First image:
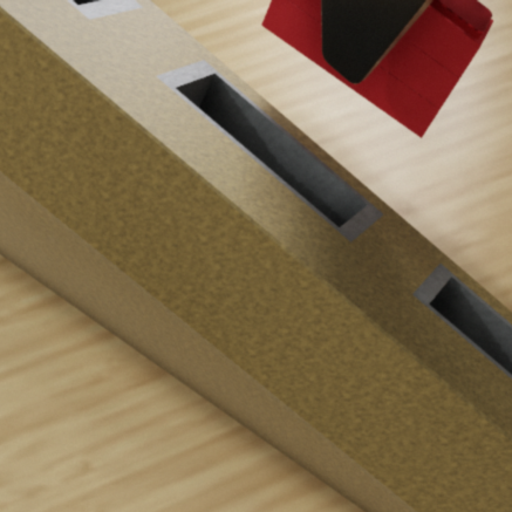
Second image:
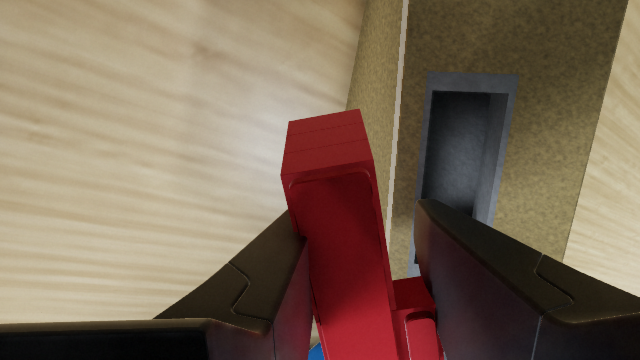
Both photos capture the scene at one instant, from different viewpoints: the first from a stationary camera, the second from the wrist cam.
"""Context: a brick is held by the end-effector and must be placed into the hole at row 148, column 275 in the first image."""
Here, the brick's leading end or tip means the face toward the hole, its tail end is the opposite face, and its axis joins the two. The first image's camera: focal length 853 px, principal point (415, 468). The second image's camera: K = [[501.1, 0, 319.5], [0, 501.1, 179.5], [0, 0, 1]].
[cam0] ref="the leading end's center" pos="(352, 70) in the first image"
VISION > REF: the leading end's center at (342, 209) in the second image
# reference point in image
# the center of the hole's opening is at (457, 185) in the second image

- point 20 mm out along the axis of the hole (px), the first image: (313, 81)
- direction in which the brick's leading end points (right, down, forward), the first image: [-0.49, 0.48, 0.73]
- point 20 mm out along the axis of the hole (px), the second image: (468, 223)
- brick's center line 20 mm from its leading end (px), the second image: (346, 256)
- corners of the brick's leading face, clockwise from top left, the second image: (288, 121), (359, 108), (387, 285), (327, 294)
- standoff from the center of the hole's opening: 16 mm
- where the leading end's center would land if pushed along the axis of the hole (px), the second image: (346, 181)
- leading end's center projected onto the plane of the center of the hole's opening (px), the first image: (323, 120)
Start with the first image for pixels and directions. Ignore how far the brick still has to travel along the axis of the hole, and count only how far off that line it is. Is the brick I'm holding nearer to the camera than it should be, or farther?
It's farther than it should be.
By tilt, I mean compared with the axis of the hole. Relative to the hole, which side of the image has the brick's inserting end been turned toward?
Right
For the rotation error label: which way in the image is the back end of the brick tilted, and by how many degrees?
Left, 2°
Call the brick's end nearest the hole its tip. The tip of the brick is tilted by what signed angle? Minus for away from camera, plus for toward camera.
-7°
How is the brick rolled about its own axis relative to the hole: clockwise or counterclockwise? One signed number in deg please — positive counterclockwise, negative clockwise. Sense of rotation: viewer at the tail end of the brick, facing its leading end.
11
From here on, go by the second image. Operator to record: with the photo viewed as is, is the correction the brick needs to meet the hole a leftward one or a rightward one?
Rightward
